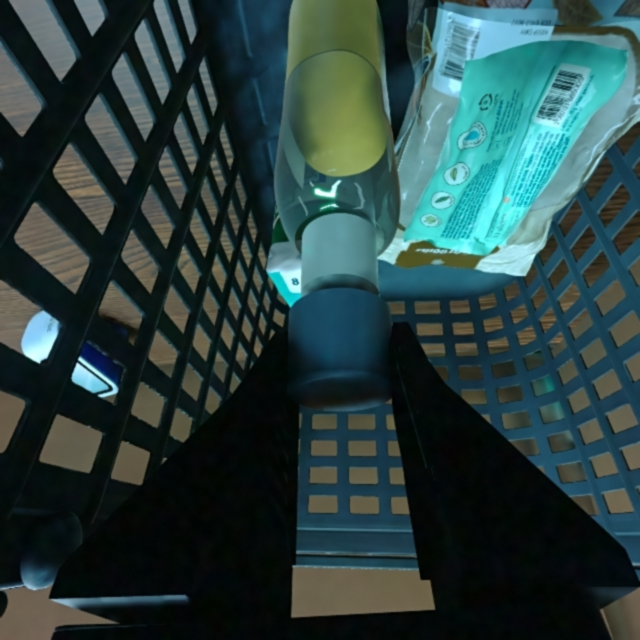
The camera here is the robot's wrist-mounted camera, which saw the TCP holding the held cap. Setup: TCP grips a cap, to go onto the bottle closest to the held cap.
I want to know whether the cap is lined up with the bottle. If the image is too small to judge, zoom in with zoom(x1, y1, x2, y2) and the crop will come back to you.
zoom(210, 260, 420, 470)
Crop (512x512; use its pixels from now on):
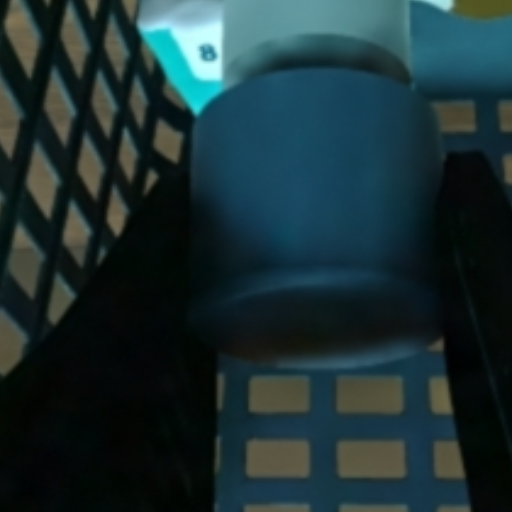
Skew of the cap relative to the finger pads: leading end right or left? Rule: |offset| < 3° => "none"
none
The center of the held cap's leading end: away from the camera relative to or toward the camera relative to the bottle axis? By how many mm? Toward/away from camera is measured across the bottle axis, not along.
toward, 3.2 mm
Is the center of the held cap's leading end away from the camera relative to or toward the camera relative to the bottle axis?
toward
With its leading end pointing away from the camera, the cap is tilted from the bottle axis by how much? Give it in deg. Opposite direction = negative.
1.2
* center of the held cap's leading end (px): (315, 138)
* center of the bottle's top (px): (316, 94)
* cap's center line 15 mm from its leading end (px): (318, 243)
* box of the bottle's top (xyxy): [220, 39, 412, 140]
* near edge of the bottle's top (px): (315, 39)
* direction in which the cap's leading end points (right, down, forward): [0.00, -0.87, 0.50]
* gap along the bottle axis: 8.6 mm
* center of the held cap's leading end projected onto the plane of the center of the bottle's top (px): (315, 81)
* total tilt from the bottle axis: 1.6°
